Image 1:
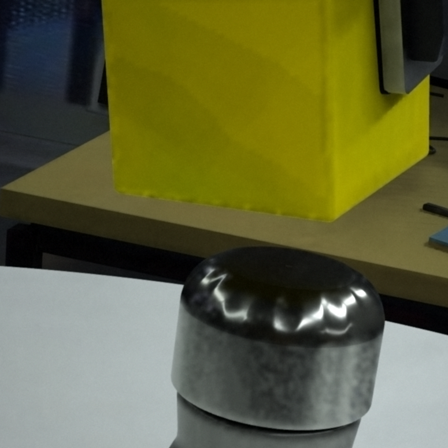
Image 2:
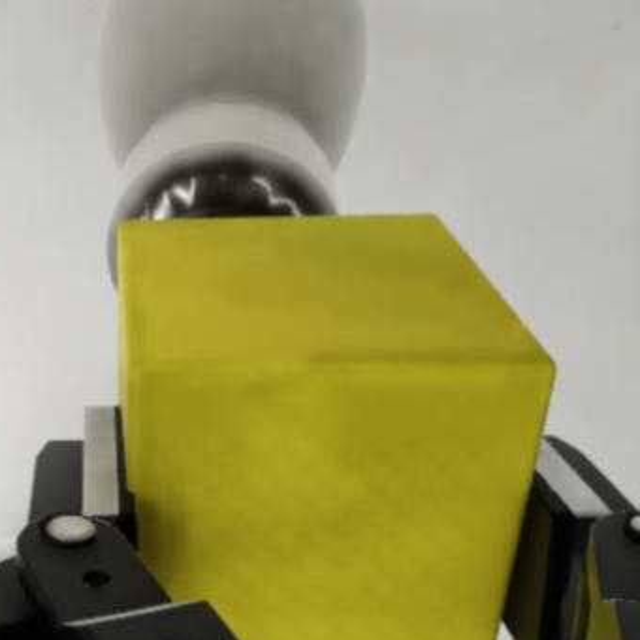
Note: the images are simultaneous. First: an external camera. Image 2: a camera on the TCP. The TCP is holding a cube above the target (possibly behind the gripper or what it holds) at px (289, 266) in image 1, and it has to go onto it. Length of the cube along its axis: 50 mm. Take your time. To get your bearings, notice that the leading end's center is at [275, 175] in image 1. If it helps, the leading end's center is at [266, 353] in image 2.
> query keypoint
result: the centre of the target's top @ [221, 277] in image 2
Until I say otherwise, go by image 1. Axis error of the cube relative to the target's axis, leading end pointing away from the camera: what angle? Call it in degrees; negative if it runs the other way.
4
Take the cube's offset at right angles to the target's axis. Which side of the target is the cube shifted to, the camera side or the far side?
The far side, 7 mm.
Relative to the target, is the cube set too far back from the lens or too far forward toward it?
Too far back from the lens, 7 mm.
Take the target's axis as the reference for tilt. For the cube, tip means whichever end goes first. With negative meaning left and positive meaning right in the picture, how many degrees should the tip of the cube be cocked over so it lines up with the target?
-9°
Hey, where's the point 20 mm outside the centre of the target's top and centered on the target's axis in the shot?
[302, 173]
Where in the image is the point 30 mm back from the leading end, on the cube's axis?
[271, 32]
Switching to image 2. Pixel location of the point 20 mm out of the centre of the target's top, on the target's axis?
[219, 340]
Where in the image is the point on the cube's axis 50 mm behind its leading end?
[323, 536]
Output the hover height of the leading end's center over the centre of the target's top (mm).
17 mm
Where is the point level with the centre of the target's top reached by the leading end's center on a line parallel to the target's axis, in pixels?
[265, 300]
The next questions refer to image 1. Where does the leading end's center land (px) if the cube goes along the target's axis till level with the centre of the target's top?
[265, 252]
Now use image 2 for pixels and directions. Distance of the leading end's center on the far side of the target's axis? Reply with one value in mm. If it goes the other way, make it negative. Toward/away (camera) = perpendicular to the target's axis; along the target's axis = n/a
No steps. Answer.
5
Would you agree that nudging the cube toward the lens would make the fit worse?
No
